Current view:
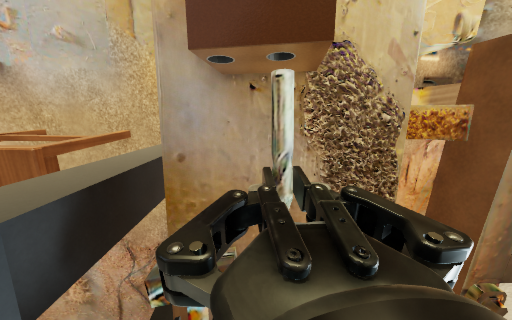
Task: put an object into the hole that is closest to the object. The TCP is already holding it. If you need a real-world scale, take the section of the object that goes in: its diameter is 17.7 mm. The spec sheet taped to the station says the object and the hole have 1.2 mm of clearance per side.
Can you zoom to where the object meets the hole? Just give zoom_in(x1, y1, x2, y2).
zoom_in(210, 10, 360, 160)
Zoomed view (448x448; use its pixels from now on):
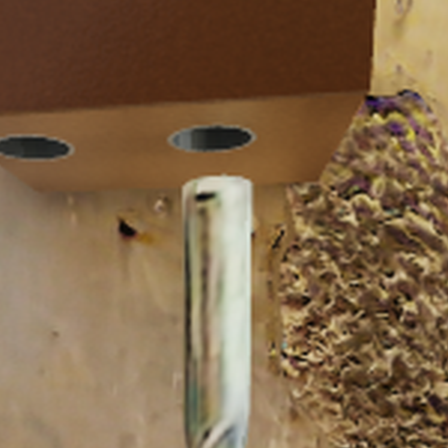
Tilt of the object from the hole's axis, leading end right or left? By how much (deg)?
left, 1°
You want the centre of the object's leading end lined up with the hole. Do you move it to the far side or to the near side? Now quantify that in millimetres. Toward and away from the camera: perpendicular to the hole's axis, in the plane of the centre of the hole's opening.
Hard to tell from this view: somewhere between 9.0 mm to the near side and 2.0 mm to the far side. A closer look or another angle would help.
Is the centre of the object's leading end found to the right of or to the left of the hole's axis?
right
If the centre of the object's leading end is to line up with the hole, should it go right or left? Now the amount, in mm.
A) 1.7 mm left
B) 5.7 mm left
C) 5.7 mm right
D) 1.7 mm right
A
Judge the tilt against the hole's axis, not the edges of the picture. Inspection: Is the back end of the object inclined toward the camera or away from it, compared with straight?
The back end is inclined 4° toward the camera.
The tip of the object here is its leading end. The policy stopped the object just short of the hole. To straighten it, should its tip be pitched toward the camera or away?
Its tip should be pitched toward the camera.
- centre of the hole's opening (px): (211, 139)
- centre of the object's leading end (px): (217, 186)
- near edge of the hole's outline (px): (211, 126)
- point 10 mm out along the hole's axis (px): (210, 181)
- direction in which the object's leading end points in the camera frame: [-0.01, -0.99, -0.12]
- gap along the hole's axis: 11.3 mm
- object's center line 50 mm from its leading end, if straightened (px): (213, 379)
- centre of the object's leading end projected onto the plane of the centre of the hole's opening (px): (218, 140)
